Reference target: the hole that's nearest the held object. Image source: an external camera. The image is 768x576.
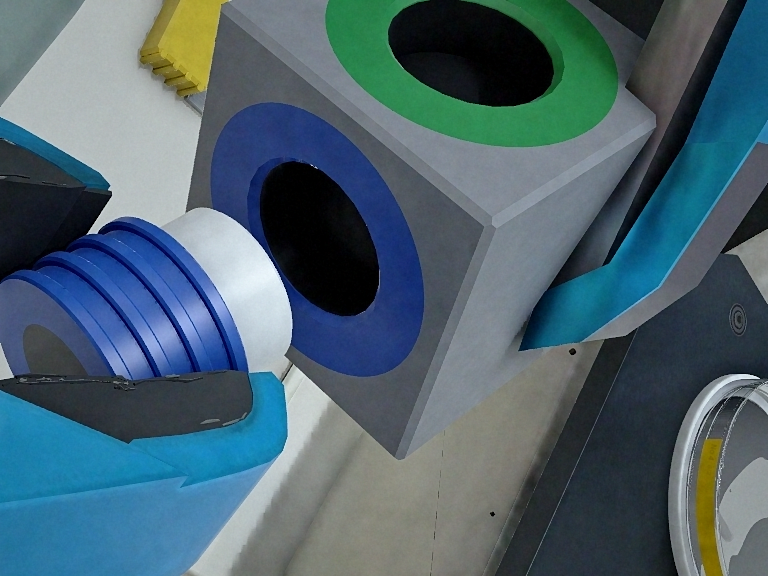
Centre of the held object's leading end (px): (237, 283)
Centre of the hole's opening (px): (311, 243)
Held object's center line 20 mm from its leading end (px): (152, 333)
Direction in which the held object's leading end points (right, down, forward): [0.70, -0.45, 0.55]
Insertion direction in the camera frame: [0.67, -0.42, 0.61]
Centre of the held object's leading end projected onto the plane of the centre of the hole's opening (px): (309, 241)
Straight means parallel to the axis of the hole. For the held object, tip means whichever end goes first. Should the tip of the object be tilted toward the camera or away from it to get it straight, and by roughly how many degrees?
Away from the camera, 4°
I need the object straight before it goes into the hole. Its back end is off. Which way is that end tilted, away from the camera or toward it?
Away from the camera.
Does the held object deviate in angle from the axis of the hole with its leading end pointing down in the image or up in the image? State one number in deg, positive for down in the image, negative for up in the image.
-1
